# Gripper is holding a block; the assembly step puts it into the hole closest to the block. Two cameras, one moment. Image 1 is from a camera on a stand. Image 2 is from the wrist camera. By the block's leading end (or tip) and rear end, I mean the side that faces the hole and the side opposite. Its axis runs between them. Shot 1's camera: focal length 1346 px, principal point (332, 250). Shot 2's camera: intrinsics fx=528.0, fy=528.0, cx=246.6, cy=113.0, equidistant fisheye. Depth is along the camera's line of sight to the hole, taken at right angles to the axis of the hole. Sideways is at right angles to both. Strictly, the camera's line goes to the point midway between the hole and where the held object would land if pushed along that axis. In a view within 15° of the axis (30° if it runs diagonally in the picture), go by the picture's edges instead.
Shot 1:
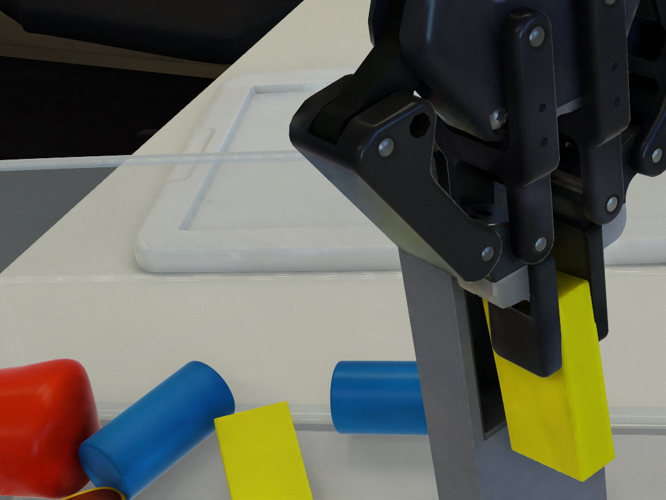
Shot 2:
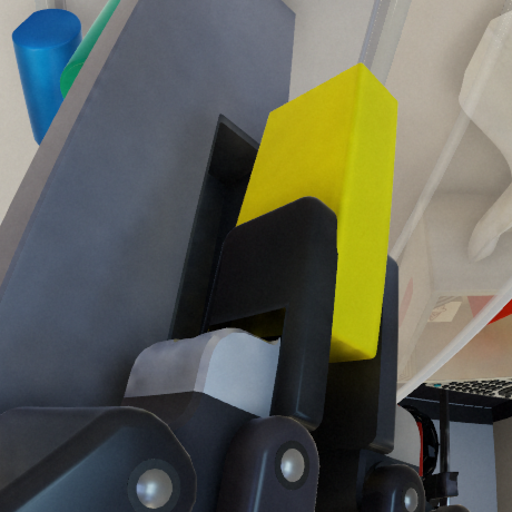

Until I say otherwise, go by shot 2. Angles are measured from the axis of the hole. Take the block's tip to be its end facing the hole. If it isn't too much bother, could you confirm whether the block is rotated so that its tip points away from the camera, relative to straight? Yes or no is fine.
Yes
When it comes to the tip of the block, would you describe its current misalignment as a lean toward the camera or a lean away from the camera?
Away
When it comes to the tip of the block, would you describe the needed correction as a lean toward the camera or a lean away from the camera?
Toward
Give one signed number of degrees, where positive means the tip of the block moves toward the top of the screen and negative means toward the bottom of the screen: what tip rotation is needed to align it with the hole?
-5.0
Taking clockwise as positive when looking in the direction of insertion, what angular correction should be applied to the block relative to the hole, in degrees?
-1.9°
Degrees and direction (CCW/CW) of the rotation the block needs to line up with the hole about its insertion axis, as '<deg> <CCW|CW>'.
1.9 CCW
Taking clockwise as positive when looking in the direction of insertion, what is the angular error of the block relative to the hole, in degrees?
1.9°
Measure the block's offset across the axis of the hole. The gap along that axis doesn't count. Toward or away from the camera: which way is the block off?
Away from the camera
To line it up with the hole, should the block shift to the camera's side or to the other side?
the camera's side
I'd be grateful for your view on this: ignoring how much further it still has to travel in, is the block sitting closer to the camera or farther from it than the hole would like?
farther
